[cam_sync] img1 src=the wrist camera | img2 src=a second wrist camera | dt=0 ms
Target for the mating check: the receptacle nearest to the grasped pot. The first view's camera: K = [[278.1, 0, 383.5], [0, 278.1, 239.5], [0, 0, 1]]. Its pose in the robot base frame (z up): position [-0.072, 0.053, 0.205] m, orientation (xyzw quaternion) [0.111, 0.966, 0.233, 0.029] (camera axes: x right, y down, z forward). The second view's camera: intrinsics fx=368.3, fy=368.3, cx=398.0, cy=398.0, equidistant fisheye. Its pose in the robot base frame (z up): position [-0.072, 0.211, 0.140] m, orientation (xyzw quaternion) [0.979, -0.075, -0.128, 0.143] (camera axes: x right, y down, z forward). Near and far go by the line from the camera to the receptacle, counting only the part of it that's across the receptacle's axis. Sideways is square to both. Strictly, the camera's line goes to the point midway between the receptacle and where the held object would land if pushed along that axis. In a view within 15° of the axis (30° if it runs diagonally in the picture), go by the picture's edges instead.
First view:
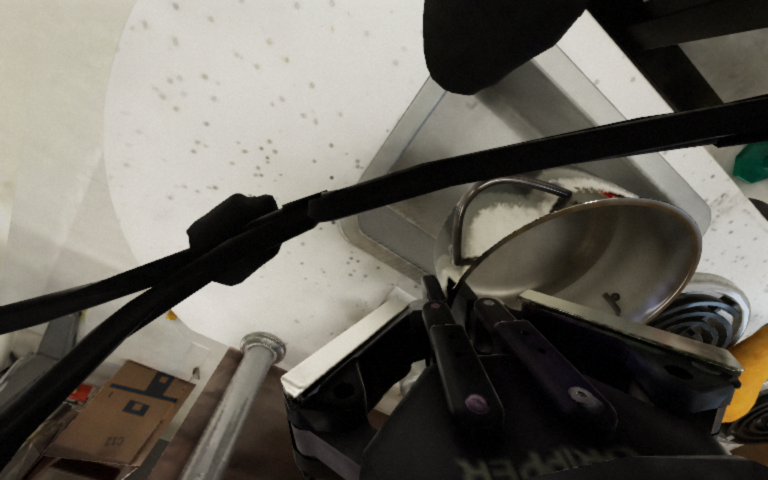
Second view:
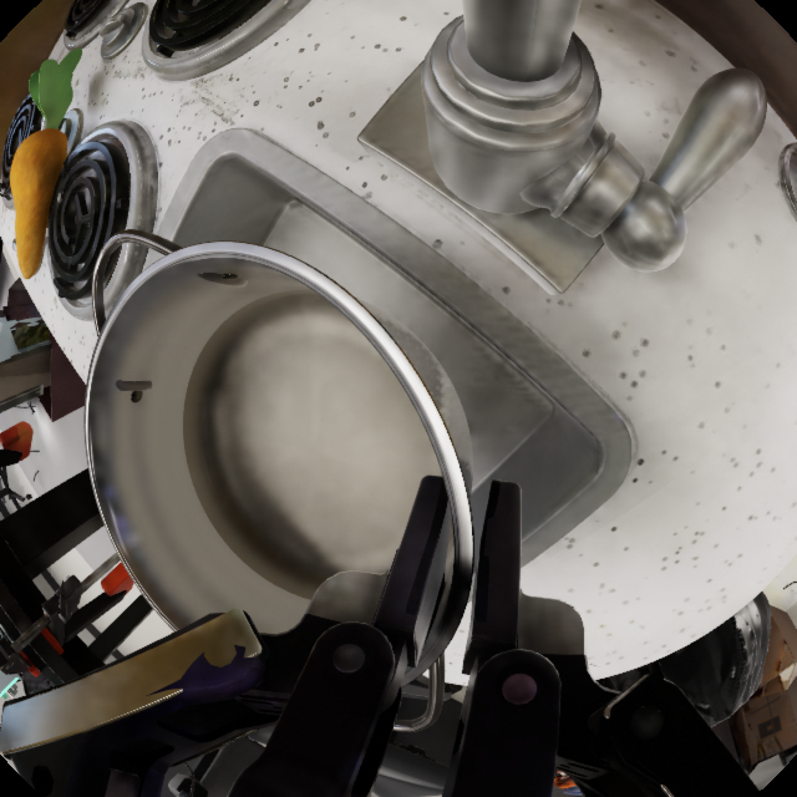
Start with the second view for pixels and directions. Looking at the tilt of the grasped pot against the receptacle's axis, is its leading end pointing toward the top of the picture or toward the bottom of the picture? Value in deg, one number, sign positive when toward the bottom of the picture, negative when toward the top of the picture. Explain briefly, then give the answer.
Leading end at (317, 451)
50 mm back along its center line: (230, 499)
If it were straight, that would be at (243, 527)
The difference has a component of 30.0 px toward the top of the picture
At about 3.68 px/mm, that's 30.0 / 3.68 = 8.2 mm
Its tail end leans asin(8.2 / 50) = 9° that way, so its leading end points toward the bottom of the picture
Final answer: 9
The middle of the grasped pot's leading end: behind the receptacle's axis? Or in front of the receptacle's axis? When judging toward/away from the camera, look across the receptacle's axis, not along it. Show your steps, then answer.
The second view: leading end at (317, 451), receptacle at (303, 419)
The first view: leading end at (513, 237), receptacle at (523, 226)
Let g be the gap along the axis, d the offset away from the second view's camera, and s the offset downward in the second view
s ≈ 13.8 mm
In the second view it looks 3.3 mm out along the axis: 0.57 g + 0.82 d - 0.06 s = 3.3
In the first view it looks 10.3 mm across the axis (down is positive): -0.99 d - 0.11 s = 10.3
Solving: g = 24.4 mm, d = -11.9 mm
Final answer: in front
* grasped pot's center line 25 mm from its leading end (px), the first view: (530, 260)
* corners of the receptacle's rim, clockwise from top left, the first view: (494, 22), (697, 227), (539, 343), (349, 225)
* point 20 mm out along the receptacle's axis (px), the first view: (535, 237)
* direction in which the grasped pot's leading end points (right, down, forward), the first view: [-0.06, -0.59, 0.80]
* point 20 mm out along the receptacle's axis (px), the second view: (281, 436)
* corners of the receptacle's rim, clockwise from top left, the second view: (222, 145), (616, 458), (393, 626), (122, 388)
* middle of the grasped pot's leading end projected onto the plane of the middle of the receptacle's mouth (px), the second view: (340, 428)
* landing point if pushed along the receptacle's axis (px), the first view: (500, 224)
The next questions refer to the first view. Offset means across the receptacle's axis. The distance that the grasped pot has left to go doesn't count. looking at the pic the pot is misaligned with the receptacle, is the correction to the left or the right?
to the right
